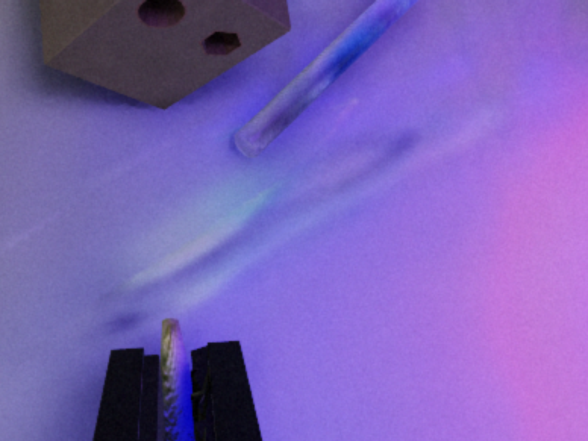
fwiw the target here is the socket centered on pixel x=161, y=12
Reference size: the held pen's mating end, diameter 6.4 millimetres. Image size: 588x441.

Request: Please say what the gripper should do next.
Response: Tilt the held pen's back end 33 deg nearer to the camera, pivoting on its leading end. Move the held pen 5.0 mm to the right and 4.9 mm nearer to the camera. Then push it straight in.
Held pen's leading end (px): (169, 318)
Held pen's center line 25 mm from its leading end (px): (180, 428)
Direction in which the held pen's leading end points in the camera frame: [-0.06, -0.94, -0.35]
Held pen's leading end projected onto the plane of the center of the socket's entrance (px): (139, 28)
